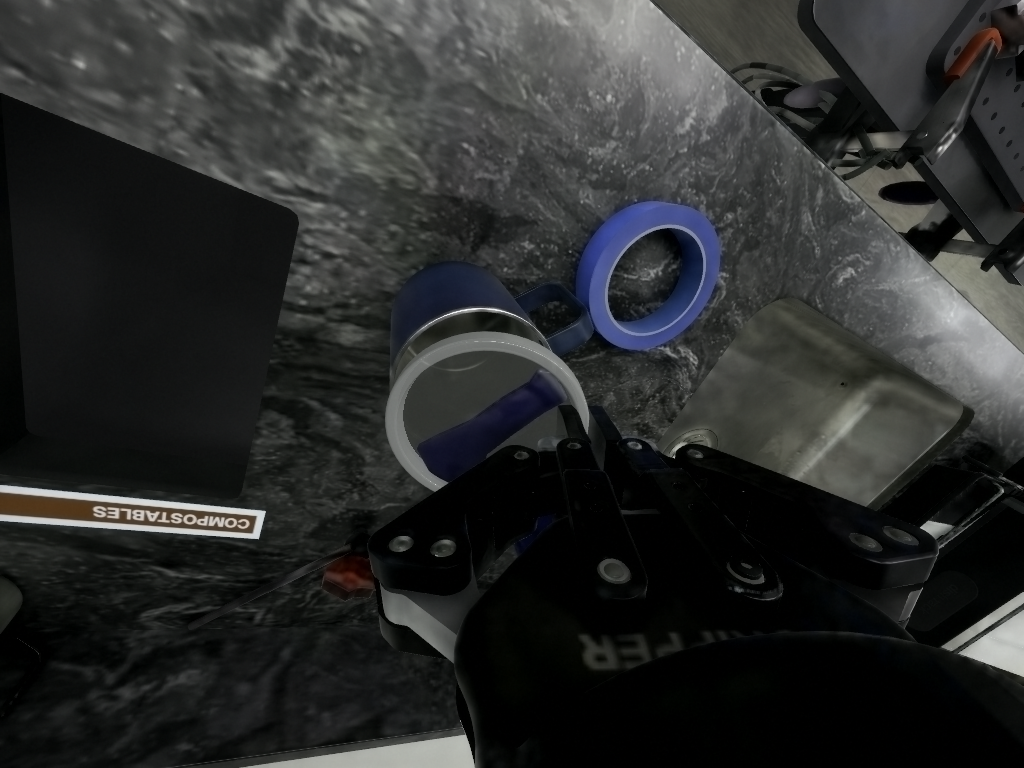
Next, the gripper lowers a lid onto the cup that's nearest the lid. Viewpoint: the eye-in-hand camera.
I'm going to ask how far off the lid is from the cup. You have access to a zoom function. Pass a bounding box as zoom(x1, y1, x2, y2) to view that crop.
zoom(230, 180, 600, 550)
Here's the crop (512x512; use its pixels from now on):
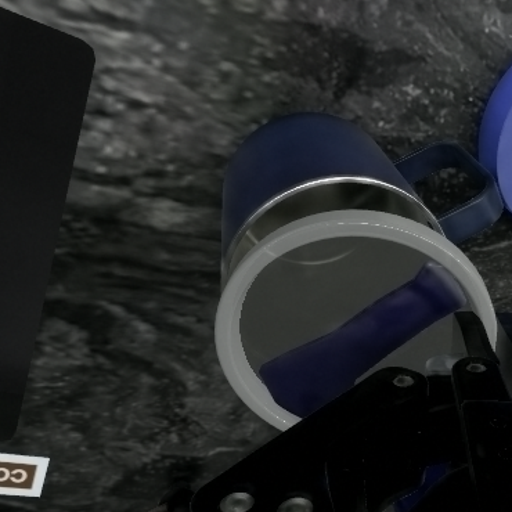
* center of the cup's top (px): (342, 288)
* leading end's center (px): (358, 335)
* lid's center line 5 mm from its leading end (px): (357, 344)
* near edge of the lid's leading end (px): (318, 212)
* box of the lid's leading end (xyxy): [221, 209, 492, 433]
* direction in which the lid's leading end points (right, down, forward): [-0.01, -0.50, 0.87]
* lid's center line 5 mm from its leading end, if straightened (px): (361, 344)
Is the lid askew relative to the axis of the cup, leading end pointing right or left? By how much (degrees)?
13° right
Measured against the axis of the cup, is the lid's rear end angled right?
no
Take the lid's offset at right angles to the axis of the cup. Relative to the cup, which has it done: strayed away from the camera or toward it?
away
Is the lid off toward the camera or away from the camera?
away from the camera
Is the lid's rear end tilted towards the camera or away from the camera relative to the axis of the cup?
towards
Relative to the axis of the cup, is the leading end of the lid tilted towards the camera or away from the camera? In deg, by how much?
5° away
